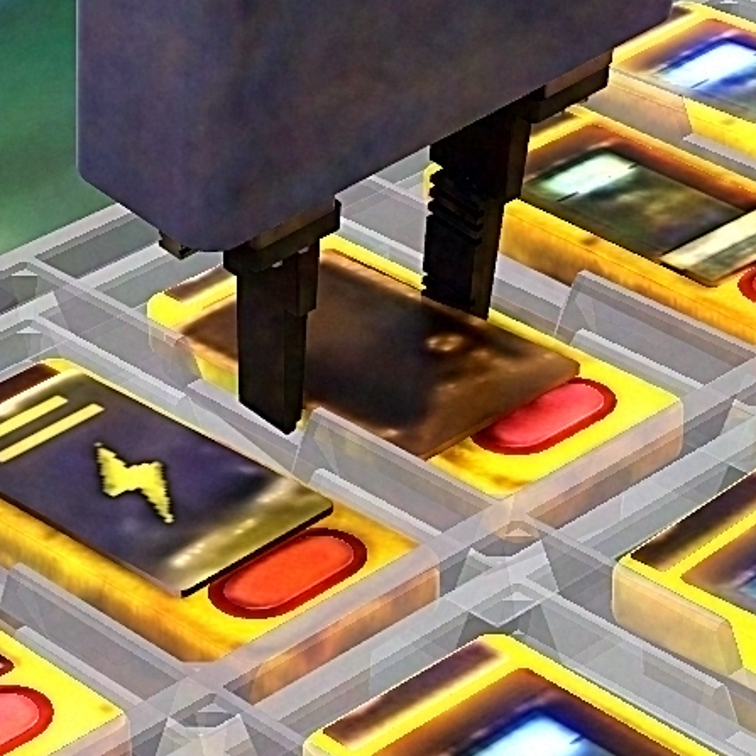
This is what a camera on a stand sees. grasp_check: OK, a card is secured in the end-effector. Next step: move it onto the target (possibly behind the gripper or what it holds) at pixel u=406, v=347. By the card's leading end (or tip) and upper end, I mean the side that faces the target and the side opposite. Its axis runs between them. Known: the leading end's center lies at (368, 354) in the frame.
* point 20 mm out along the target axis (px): (405, 274)
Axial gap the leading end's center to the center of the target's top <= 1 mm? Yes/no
no
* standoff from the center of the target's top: 5.3 mm
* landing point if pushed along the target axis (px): (368, 374)
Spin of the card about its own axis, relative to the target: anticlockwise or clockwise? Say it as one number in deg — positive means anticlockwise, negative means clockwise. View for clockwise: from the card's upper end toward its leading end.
0
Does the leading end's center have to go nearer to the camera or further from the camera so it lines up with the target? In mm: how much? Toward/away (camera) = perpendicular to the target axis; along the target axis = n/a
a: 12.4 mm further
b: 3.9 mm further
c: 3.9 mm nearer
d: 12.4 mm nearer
a
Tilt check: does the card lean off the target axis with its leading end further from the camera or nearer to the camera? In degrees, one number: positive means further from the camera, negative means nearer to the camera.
0
